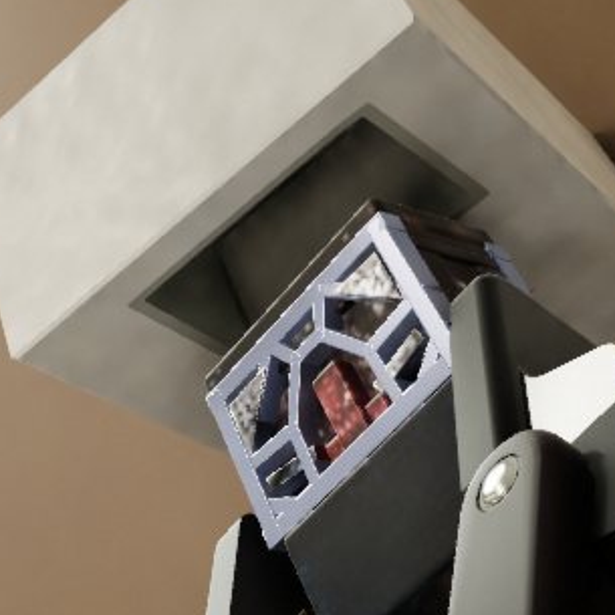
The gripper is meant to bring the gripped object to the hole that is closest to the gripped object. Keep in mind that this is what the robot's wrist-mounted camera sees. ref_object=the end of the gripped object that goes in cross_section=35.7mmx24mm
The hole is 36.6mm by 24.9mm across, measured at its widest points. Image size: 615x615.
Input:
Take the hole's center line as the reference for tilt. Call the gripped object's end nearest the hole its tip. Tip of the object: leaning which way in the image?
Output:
Left

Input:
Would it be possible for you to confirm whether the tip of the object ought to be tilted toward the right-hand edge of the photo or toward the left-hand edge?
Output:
It ought to be tilted toward the right-hand edge.

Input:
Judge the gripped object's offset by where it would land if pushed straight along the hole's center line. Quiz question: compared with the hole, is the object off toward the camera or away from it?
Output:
Away from it

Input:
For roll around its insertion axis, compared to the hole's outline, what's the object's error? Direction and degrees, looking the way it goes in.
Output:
Counterclockwise 11°

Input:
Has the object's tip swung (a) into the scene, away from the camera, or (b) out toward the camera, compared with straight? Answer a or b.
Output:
b

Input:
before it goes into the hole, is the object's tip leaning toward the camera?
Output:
yes

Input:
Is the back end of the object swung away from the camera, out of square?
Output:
Yes
